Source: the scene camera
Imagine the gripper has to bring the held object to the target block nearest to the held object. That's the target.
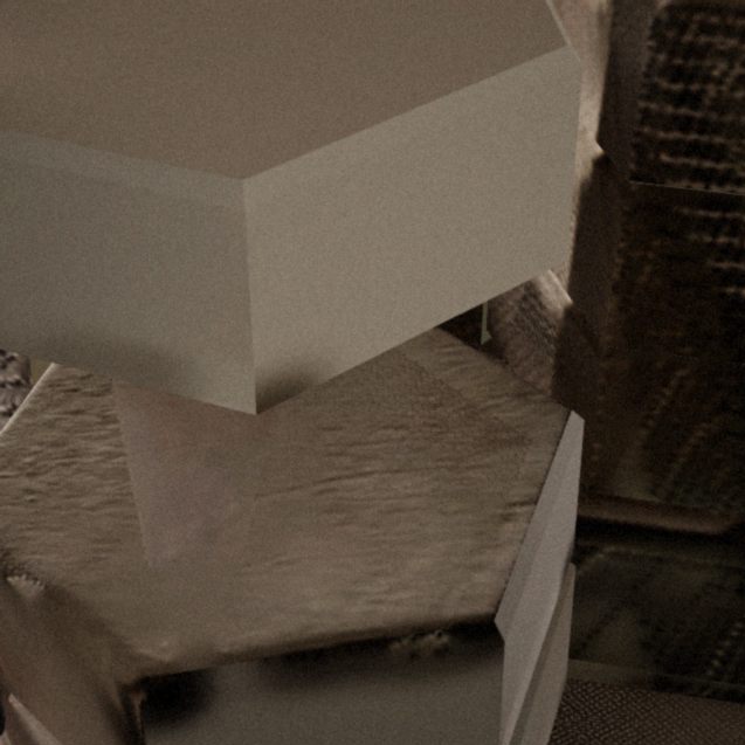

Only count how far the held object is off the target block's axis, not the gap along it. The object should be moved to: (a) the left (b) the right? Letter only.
b
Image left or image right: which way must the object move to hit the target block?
Image right
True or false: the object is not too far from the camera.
False
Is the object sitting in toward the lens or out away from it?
out
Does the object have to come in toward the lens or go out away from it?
in
